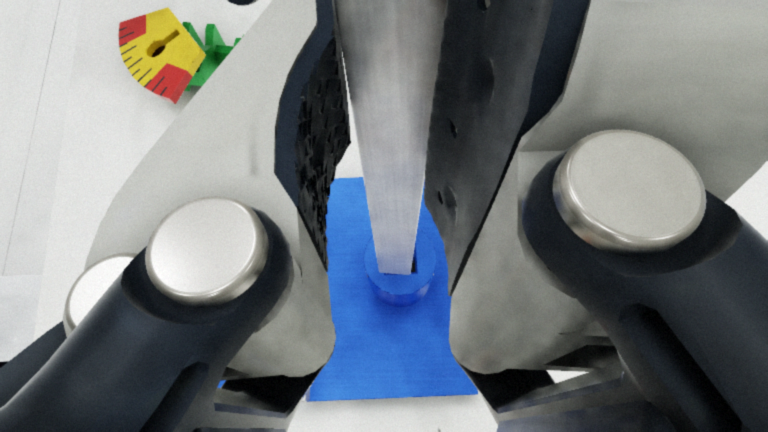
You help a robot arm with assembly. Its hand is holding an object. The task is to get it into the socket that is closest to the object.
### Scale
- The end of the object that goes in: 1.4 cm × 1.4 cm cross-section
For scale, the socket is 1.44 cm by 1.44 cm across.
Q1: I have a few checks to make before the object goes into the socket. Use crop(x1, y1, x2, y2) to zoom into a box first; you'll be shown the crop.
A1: crop(340, 220, 440, 320)
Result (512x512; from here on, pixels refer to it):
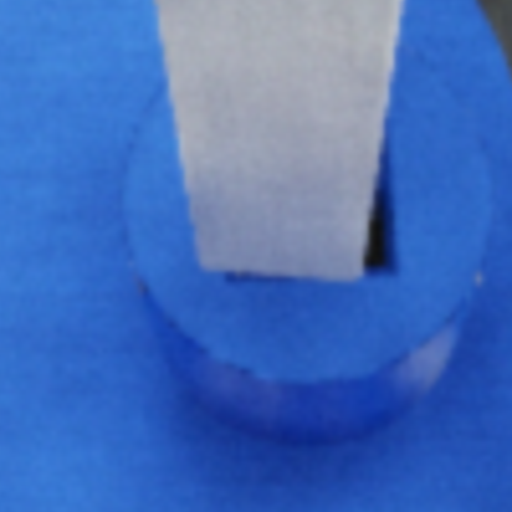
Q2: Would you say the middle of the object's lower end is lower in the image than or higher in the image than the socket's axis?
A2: lower
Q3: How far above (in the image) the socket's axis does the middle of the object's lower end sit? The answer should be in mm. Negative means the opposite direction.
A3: -5.0
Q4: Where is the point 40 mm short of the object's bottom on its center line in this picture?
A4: (285, 52)
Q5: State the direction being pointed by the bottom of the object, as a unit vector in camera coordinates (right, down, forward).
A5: [0.03, 0.35, 0.94]
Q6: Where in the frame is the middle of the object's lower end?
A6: (285, 198)
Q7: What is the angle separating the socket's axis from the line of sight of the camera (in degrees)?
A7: 15°
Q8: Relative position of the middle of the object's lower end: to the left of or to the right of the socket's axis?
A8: left
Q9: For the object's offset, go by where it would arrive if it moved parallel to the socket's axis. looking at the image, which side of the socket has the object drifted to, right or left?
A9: left
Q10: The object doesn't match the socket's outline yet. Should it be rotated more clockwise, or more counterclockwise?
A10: It should be rotated more counterclockwise.
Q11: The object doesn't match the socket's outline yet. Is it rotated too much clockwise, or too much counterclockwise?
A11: It's rotated too much clockwise.
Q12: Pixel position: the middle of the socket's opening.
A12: (307, 195)
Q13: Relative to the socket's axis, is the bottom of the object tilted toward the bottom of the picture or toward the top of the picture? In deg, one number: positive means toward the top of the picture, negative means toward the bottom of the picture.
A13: 0
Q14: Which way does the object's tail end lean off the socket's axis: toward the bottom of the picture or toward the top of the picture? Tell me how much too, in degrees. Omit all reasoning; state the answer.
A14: 0°
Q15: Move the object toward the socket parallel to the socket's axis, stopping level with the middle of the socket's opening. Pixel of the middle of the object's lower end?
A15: (286, 247)
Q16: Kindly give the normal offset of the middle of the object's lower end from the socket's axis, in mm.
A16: 5.5 mm
